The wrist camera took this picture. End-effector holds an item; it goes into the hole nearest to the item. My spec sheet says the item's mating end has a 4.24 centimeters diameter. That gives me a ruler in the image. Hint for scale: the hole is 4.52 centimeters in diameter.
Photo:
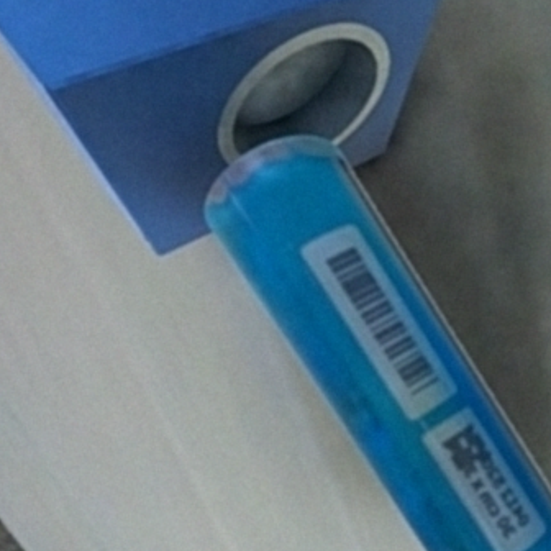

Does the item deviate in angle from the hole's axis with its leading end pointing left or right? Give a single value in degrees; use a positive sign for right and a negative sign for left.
1
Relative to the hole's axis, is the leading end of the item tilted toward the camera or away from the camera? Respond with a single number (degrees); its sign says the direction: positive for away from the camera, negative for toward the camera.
5
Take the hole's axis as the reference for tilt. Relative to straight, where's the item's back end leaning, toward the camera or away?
It's leaning toward the camera.
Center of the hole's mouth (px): (308, 110)
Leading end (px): (276, 189)
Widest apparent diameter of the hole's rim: 168 px
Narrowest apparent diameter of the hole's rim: 95 px
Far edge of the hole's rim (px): (325, 145)
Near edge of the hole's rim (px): (284, 58)
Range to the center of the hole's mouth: 16.2 cm
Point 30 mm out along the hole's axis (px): (374, 213)
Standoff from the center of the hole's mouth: 10.8 mm
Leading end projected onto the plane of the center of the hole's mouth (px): (250, 151)
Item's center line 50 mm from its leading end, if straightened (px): (381, 342)
